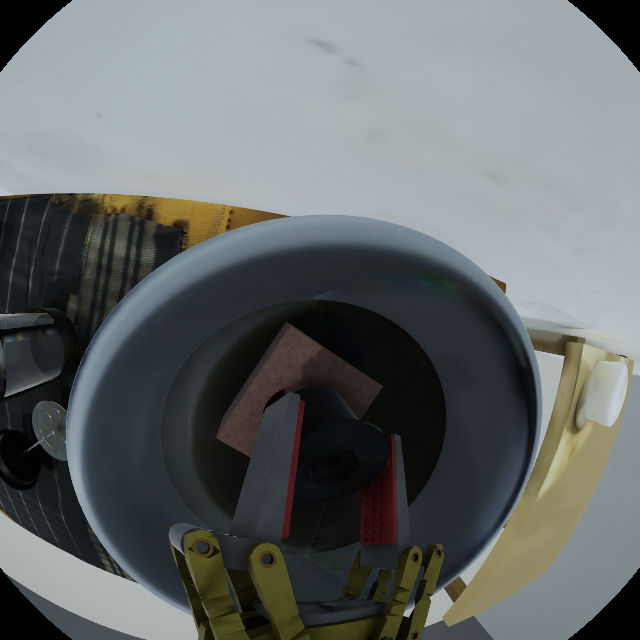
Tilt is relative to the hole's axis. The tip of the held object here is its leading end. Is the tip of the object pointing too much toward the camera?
Yes
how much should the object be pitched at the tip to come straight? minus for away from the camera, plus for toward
-15°
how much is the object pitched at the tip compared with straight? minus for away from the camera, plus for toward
+15°
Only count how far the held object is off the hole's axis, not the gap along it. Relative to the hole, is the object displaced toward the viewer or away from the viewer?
Toward the viewer
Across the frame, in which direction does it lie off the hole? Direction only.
right
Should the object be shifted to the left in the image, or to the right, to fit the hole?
It should be shifted to the left.
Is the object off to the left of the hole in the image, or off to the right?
It's off to the right.
